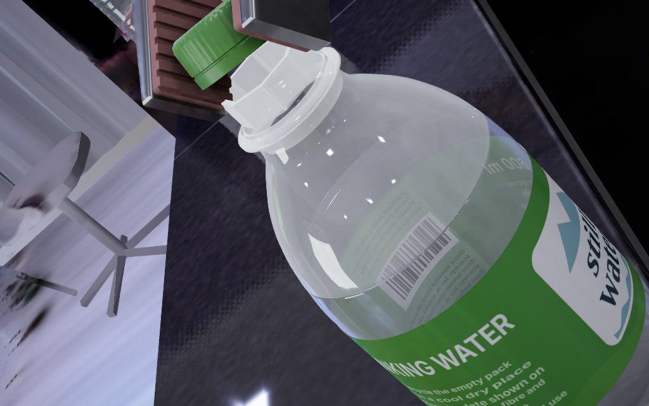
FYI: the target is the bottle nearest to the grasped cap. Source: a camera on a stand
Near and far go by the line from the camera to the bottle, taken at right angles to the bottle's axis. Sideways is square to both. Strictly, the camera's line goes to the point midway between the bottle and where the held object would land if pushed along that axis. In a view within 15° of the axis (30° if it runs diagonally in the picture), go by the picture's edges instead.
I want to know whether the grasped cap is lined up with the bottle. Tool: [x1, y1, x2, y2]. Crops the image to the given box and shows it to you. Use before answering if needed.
[160, 0, 370, 210]
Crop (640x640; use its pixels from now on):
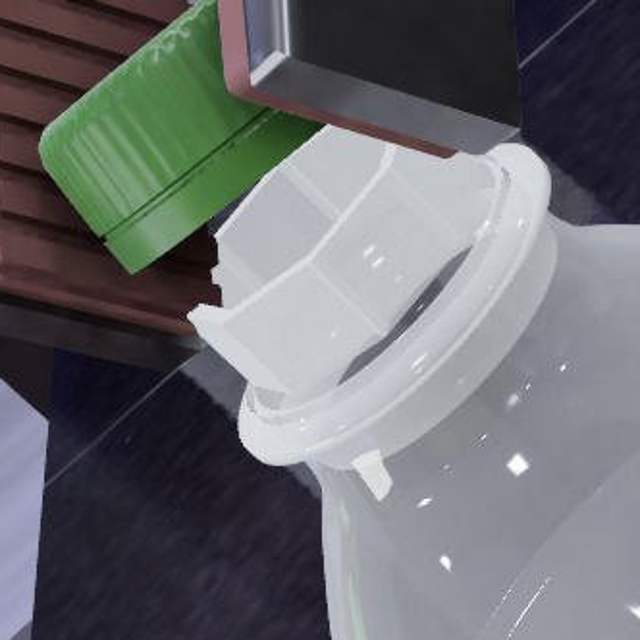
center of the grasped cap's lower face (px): (286, 147)
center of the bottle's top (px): (294, 207)
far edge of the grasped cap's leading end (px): (275, 146)
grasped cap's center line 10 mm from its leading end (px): (198, 36)
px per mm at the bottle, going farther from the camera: 4.0
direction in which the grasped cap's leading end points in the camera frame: [0.62, 0.76, 0.19]
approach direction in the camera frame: [0.66, 0.62, 0.41]
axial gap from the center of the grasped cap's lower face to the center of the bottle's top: 5.3 mm
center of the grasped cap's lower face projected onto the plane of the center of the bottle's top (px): (336, 197)
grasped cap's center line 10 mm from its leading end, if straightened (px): (189, 51)
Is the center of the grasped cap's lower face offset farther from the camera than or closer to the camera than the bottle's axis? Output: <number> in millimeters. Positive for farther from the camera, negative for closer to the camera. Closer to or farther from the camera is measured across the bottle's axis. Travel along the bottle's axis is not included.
-5.7
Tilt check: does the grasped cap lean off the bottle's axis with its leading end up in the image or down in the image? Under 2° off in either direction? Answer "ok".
down
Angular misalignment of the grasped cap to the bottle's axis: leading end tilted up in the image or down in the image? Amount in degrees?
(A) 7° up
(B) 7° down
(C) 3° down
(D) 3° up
B
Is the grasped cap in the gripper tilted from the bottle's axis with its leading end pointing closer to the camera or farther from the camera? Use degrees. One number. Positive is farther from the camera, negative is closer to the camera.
-14
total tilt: 15°
